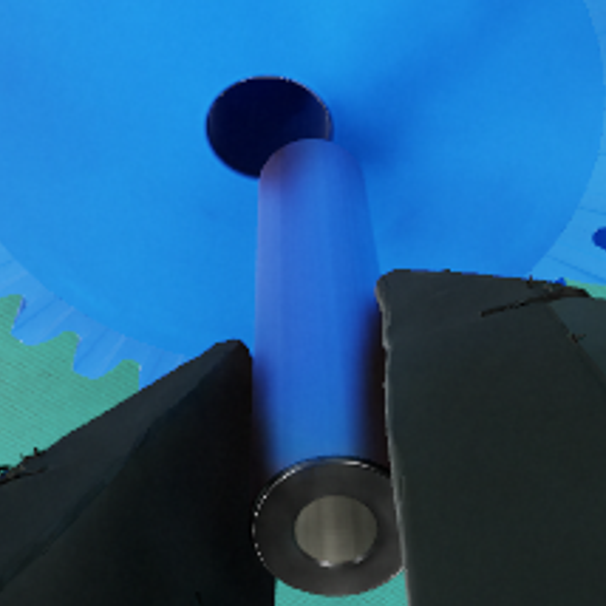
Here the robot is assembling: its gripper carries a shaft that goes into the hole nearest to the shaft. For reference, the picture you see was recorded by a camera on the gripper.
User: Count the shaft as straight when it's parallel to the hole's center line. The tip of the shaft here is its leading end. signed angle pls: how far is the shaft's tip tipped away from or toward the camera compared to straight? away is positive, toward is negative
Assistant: +11°
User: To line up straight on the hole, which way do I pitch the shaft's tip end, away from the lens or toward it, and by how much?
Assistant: Toward the lens, 11°
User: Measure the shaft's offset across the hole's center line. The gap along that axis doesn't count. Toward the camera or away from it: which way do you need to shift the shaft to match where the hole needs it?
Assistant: Toward
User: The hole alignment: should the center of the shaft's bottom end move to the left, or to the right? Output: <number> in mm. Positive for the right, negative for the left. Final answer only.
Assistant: -5.2
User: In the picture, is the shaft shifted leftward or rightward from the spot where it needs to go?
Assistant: It's shifted rightward.
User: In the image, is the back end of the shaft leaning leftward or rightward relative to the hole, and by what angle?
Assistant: Rightward, 2°
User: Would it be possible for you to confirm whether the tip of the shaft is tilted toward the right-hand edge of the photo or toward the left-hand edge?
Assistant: It is tilted toward the left-hand edge.
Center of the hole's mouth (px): (268, 130)
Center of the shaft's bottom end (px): (311, 186)
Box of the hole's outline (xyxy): [210, 79, 327, 178]
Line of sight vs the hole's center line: 35 deg
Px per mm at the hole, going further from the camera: 7.1
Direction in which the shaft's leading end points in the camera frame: [0.01, -0.32, 0.95]
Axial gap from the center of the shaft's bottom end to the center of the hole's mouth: 5.9 mm
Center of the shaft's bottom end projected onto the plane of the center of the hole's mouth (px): (312, 155)
